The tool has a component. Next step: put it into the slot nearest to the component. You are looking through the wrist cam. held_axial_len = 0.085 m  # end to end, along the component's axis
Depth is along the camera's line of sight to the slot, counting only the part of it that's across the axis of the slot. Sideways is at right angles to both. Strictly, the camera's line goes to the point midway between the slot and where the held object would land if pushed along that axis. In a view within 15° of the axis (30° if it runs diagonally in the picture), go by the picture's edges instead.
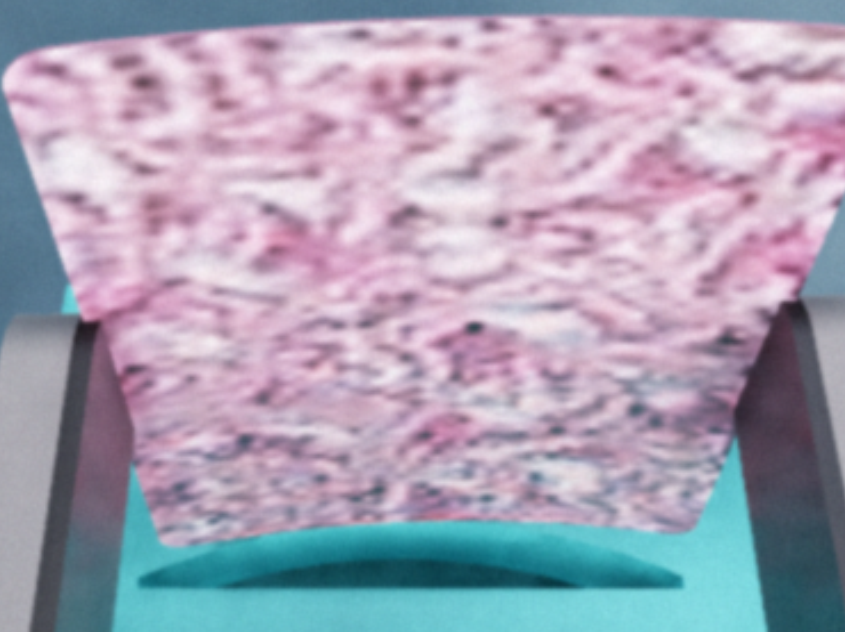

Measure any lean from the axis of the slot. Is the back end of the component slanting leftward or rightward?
It slants leftward.

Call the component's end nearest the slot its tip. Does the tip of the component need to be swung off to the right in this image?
No.

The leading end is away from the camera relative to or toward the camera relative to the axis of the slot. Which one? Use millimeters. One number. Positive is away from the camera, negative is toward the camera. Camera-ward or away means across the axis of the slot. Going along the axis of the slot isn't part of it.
-0.4

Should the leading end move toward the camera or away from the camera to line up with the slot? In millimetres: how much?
Away, 0.4 mm

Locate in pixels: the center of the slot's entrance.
(420, 553)

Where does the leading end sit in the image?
(431, 530)

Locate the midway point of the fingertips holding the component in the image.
(446, 386)

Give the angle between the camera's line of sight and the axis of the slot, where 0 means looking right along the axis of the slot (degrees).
18°

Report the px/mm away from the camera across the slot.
9.4

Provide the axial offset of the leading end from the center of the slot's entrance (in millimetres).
9.0 mm

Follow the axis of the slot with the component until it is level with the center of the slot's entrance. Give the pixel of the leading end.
(420, 557)

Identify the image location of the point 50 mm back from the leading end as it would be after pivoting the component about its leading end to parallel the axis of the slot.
(521, 321)
